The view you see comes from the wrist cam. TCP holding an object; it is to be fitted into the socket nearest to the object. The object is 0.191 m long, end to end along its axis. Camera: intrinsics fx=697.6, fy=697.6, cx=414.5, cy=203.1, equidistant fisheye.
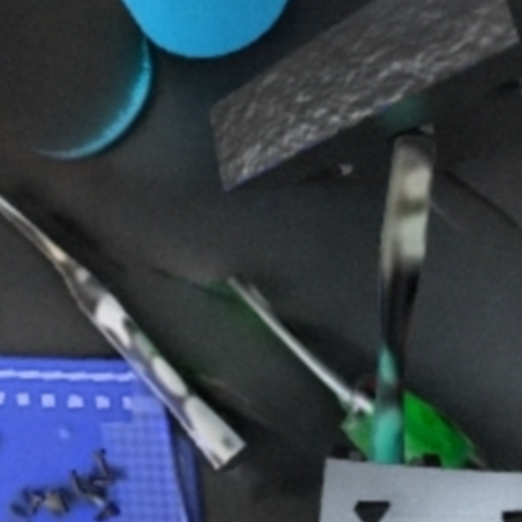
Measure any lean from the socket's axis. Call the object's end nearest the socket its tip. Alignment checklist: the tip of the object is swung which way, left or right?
right
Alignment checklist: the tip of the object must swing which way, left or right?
left
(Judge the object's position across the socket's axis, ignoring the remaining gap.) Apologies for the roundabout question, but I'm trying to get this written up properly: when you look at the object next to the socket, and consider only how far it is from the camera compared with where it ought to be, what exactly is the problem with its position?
It's too close to the camera
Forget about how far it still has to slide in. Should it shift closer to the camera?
No
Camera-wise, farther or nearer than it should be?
Nearer
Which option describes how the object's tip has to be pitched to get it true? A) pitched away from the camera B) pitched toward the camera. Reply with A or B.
B
